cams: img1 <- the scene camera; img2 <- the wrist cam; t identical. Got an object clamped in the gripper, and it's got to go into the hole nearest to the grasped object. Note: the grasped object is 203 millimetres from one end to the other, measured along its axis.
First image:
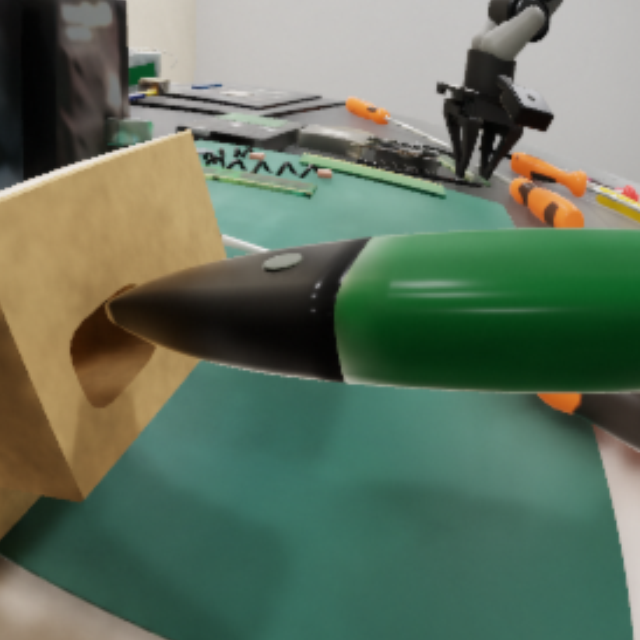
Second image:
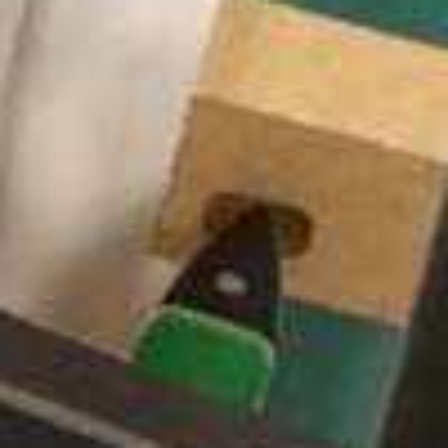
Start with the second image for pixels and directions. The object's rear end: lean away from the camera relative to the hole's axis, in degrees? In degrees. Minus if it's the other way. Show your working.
If it were straight, the object would be seen about 39° from end-on
It's seen about 39° from end-on
Its rear end leans 39 - 39 = 0°
So: 0
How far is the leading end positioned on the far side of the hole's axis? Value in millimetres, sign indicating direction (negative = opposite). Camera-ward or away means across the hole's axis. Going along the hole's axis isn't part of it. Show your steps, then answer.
The second image: leading end at (262, 207), hole at (257, 225)
The first image: leading end at (111, 310), hole at (118, 343)
Let g be the gap along the axis, d the offset away from the second image's camera, and s the offset to the right in the second image
s ≈ 0.5 mm
In the second image it looks -3.6 mm out along the axis: 0.64 g + 0.77 d = -3.6
In the first image it looks -4.9 mm across the axis (down is positive): 0.84 d - 0.54 s = -4.9
Solving: g = 1.0 mm, d = -5.5 mm
So: -5.5
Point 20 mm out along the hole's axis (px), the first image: (237, 335)
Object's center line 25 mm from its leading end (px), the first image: (262, 305)
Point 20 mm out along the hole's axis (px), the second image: (245, 295)
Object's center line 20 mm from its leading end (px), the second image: (237, 273)
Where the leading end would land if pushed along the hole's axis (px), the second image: (263, 204)
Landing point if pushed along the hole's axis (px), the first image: (105, 310)
